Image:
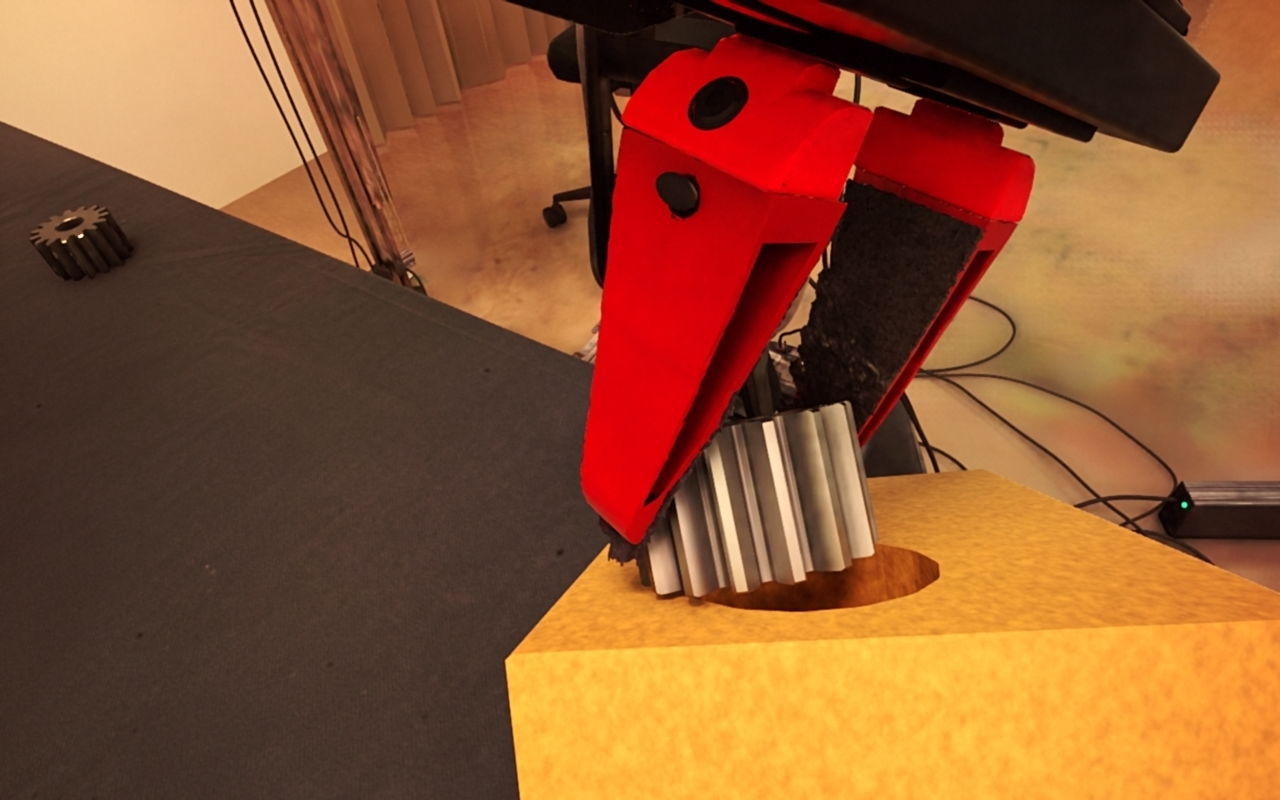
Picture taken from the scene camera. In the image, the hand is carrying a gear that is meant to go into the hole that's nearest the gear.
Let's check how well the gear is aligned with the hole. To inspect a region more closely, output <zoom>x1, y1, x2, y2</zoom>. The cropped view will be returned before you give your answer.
<zoom>360, 140, 1020, 800</zoom>
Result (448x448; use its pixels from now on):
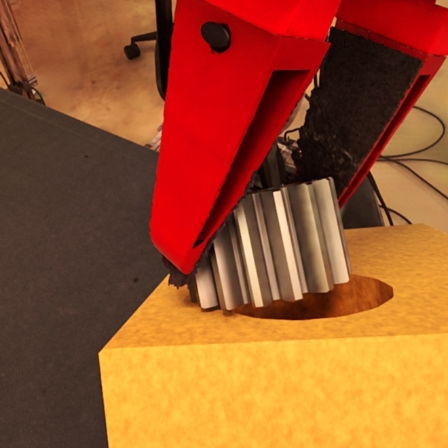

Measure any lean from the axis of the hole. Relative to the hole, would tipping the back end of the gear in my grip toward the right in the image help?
Yes

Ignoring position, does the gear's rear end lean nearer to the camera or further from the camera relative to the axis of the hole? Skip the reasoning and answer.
further

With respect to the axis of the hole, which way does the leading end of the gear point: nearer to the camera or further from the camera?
nearer

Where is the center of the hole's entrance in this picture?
(302, 292)

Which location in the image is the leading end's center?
(270, 286)

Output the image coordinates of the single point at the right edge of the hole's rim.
(392, 287)

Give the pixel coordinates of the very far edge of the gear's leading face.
(271, 271)

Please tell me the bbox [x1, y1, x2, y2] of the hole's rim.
[217, 272, 393, 320]

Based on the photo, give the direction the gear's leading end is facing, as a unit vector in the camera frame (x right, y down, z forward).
[0.20, 0.98, -0.04]

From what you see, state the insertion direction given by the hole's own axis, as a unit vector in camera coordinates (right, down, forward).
[0.10, 0.99, 0.02]

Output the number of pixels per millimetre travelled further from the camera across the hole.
1.0

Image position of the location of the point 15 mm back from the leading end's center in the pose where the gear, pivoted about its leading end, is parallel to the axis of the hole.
(264, 229)

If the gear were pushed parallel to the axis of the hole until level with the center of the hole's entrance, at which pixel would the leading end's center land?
(271, 295)
